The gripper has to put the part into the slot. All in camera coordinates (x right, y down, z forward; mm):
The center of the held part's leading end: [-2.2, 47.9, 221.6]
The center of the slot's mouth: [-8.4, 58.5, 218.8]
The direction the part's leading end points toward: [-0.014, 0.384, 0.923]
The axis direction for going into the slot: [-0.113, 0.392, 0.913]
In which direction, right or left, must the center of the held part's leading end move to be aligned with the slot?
Left
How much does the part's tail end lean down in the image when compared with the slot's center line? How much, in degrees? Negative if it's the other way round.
0.6
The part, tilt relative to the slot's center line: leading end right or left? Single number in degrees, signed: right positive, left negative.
5.7
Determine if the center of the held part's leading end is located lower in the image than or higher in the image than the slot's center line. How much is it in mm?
10.8 mm higher
